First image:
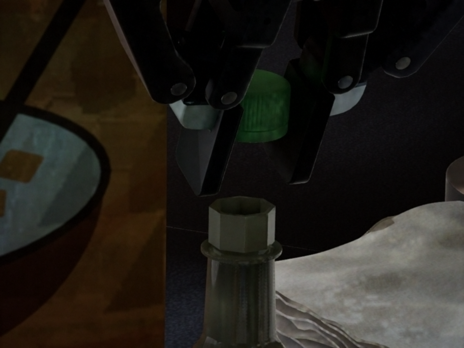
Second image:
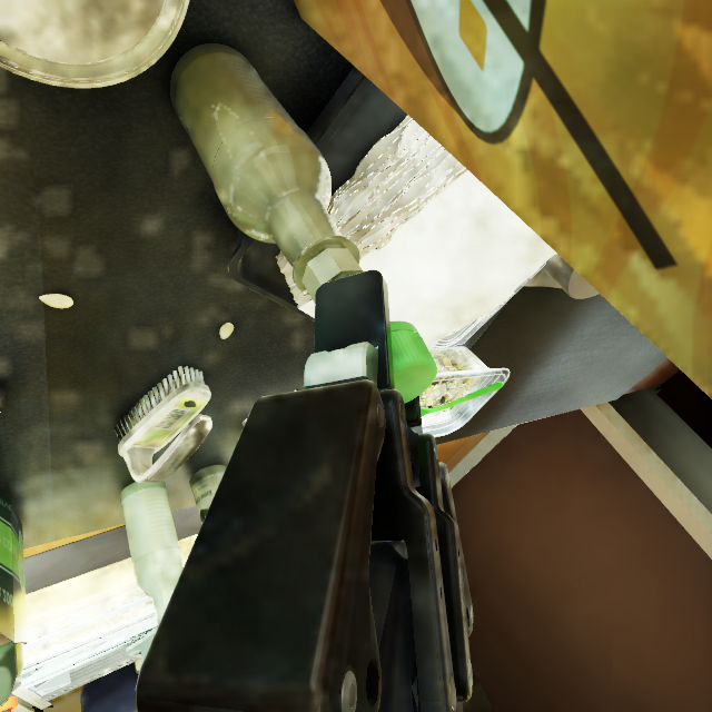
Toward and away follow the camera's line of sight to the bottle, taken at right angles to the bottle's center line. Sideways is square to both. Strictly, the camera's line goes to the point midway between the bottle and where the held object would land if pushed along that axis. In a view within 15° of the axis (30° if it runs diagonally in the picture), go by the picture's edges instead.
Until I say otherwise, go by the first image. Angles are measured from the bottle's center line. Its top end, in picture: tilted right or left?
right
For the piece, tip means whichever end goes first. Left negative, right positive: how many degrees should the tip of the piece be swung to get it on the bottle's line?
3°
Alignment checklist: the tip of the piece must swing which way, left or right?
right
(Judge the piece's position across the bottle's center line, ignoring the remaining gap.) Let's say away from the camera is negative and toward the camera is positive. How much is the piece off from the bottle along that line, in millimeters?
-0.6 mm
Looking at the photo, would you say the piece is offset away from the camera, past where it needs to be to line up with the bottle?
Yes
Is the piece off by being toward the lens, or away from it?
Away from the lens, 0.6 mm.
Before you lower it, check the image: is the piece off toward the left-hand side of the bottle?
No
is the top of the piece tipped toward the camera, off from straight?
yes
